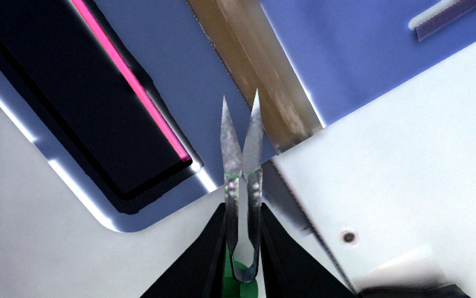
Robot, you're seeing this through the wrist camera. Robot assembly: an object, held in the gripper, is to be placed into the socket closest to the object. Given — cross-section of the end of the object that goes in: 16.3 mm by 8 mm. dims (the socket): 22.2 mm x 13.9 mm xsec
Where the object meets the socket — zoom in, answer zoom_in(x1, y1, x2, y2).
zoom_in(160, 138, 320, 298)
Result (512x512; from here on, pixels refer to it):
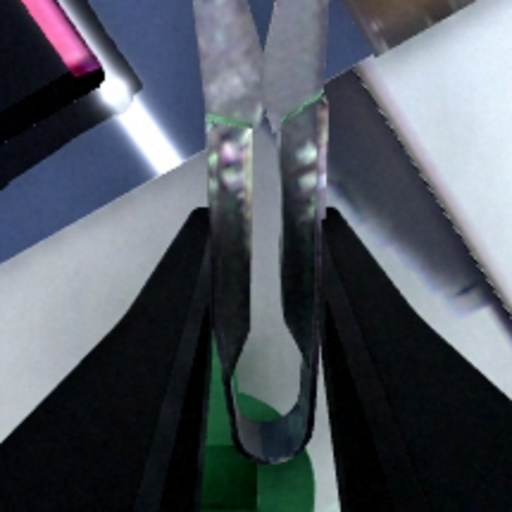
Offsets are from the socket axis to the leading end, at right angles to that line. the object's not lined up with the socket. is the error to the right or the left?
to the right
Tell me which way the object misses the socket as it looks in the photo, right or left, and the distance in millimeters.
Right, 13.7 millimeters
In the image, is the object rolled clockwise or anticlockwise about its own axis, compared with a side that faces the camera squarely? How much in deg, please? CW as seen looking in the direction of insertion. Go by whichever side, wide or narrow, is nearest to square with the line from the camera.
Anticlockwise, 7.7°
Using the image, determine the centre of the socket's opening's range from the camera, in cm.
14.9 cm
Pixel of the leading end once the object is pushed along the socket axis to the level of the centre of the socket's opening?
(270, 477)
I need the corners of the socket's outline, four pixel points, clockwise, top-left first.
(149, 444), (257, 444), (257, 510), (137, 510)
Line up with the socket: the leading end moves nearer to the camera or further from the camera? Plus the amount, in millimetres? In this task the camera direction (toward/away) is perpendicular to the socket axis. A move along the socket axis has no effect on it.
Further, 0.7 mm
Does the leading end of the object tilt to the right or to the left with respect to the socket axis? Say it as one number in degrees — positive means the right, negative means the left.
1.0
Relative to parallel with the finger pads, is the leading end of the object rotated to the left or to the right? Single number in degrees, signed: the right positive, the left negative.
0.2
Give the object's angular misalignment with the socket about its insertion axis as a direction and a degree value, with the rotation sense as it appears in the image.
anticlockwise 6.4 deg
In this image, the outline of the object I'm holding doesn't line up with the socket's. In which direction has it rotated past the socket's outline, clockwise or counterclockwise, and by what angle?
Counterclockwise, 6.4°.
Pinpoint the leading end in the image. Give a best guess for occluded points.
(270, 445)
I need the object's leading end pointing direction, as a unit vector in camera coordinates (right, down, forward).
[0.02, 0.95, 0.31]
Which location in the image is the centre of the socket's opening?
(200, 475)
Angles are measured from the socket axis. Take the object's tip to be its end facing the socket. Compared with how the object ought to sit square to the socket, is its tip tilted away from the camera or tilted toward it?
Away from the camera
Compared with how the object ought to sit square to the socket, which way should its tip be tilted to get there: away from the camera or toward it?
Toward it
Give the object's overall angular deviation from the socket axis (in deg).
5.2°
